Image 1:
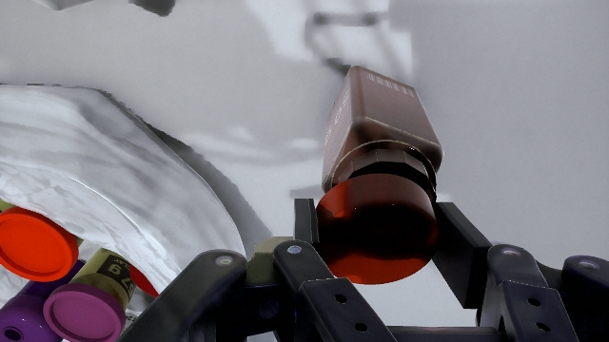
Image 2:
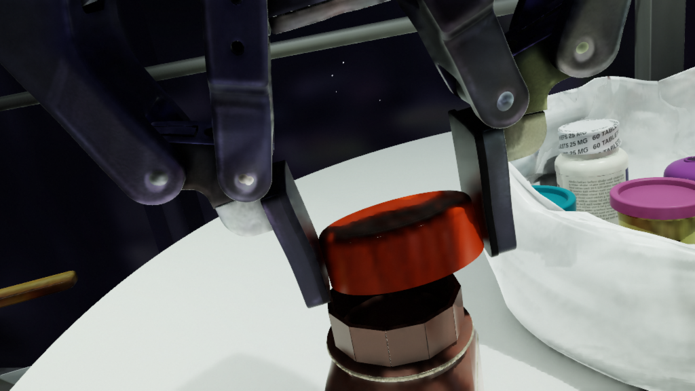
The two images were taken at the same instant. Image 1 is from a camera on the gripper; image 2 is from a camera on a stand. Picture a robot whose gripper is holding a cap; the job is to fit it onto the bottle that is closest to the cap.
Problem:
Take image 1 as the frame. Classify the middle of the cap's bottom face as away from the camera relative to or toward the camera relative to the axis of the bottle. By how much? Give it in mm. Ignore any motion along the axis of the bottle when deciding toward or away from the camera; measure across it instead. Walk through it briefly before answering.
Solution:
Image 1: leading end at (372, 218), bottle at (385, 204)
Image 2: leading end at (405, 261), bottle at (391, 289)
Let g be the gap along the axis, d the offset away from image 1's camera, and s the offset to the right in image 1
s ≈ -5.8 mm
In image 1 it looks 4.3 mm out along the axis: 0.55 g + 0.83 d + 0.03 s = 4.3
In image 2 it looks 7.0 mm out along the axis: 0.87 g + 0.47 d - 0.14 s = 7.0
Solving: g = 6.5 mm, d = 1.1 mm
So: away, 1.1 mm
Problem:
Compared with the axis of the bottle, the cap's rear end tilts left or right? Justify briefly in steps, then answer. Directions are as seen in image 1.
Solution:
Leading end at (372, 218)
10 mm back along its center line: (375, 238)
If it were straight, that would be at (373, 234)
The difference has a component of 1.5 px right
At about 2.86 px/mm, that's 1.5 / 2.86 = 0.5 mm
Its rear end leans asin(0.5 / 10) = 3° that way, so its leading end points left
So: right
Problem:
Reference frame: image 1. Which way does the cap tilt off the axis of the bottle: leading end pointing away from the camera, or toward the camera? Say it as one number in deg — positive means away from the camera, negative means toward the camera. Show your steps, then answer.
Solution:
Leading end at (372, 218)
10 mm back along its center line: (375, 238)
If it were straight, that would be at (373, 234)
The difference has a component of 3.9 px away from the camera
At about 2.28 px/mm, that's 3.9 / 2.28 = 1.7 mm
Its rear end leans asin(1.7 / 10) = 10° that way, so its leading end points toward the camera
So: -10
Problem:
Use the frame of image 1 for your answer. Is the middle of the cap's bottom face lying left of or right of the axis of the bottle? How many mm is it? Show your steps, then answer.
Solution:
Leading end at (372, 218), bottle at (385, 204)
Gap along the axis ≈ 6.6 mm
Pushed straight on, it lands at (371, 208)
Its miss has a component of 15.2 px left
Scale that way ≈ 2.64 px/mm
Offset = 15.2 / 2.64 = 5.8 mm
So: left, 5.8 mm
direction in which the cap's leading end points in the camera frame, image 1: [-0.01, -0.62, 0.79]
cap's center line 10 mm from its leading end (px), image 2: (396, 228)
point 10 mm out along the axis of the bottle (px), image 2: (386, 257)
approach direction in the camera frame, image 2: [0.18, 0.94, 0.30]
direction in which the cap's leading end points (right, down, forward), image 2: [0.28, 0.95, 0.15]
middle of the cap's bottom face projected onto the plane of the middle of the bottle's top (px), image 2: (408, 282)
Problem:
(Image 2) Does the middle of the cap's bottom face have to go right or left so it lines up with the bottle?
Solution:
left
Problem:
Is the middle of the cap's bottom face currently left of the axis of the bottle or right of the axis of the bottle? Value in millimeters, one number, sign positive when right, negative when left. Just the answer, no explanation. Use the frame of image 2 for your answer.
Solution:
5.2
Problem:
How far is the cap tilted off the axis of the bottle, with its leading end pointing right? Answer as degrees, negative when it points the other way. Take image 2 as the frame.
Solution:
6
